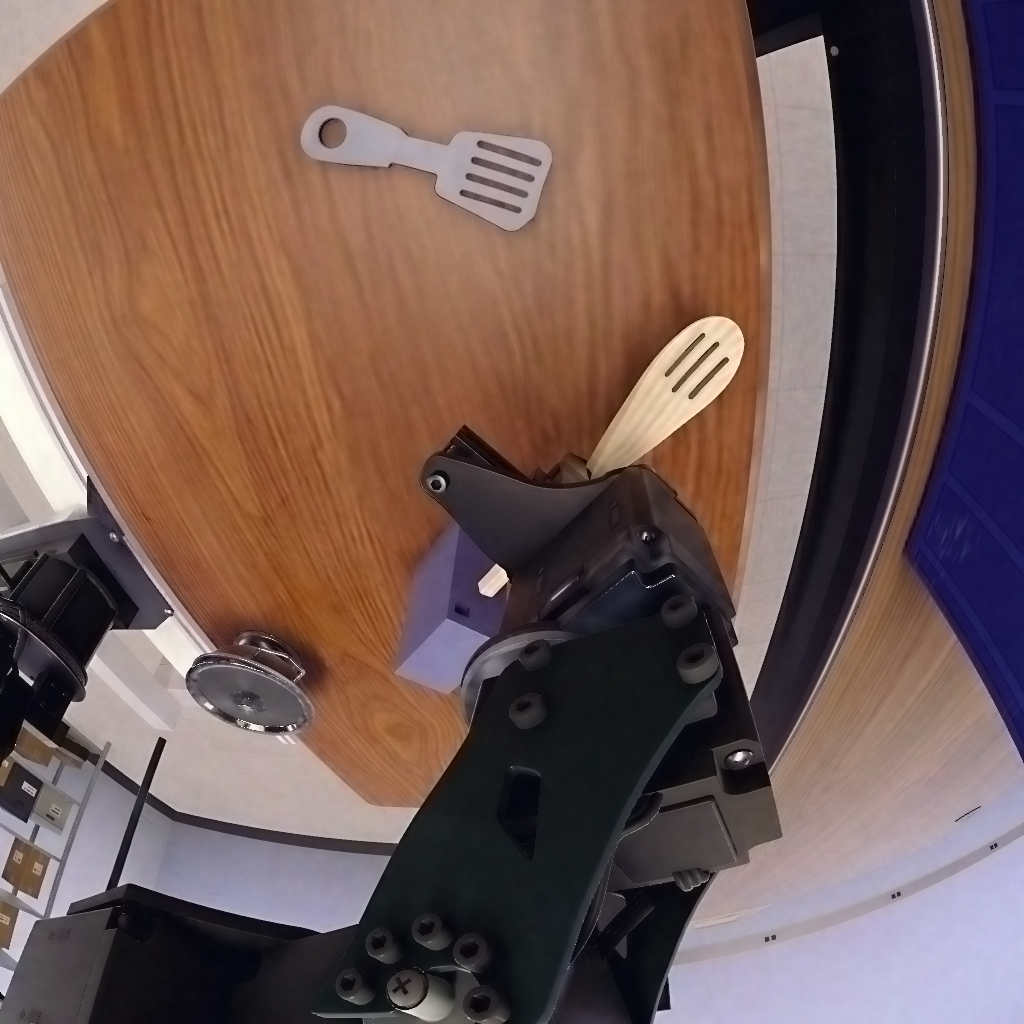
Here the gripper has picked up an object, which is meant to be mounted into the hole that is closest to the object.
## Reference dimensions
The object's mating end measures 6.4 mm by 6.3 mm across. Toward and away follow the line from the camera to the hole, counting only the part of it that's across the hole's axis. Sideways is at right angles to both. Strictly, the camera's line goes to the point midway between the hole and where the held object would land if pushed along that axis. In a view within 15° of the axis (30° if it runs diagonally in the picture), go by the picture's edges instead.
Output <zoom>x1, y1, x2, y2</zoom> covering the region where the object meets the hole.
<zoom>440, 560, 540, 660</zoom>
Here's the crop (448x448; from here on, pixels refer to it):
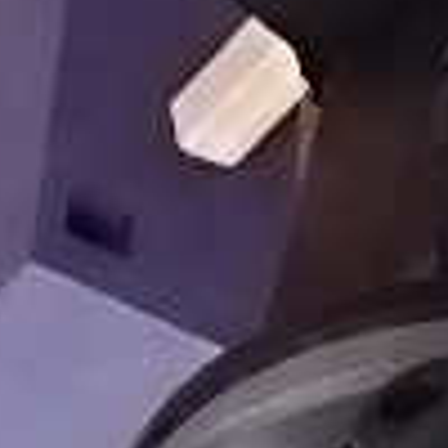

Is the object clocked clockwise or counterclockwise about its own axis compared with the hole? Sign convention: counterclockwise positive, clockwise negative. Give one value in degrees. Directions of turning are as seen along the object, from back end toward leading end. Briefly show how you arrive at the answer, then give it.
Across its leading end, its midline runs from [172, 126] to [225, 148]
Matched to the hole, that would run from [171, 123] to [225, 151]
So it's rolled about 9° counterclockwise
=> +9

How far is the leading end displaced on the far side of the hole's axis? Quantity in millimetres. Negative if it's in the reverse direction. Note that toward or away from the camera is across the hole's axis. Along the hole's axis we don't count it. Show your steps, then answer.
Leading end at [198, 137], hole at [100, 218]
Gap along the axis ≈ 9.7 mm
Pushed straight in, it lands at [144, 193]
Its miss has a component of 48.8 px farther from the camera
Scale that way ≈ 6.82 px/mm
Offset = 48.8 / 6.82 = 7.2 mm
=> +7.2

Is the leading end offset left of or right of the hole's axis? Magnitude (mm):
1.3 mm right

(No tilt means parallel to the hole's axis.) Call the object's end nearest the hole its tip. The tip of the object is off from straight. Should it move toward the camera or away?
away

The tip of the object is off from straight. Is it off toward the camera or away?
toward

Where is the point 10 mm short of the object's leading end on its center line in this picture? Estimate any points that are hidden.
[261, 72]

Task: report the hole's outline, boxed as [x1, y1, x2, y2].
[65, 176, 134, 261]

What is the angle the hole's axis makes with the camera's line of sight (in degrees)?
48

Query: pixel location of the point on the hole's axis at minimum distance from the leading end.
[155, 162]

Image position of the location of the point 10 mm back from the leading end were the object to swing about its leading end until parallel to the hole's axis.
[258, 76]
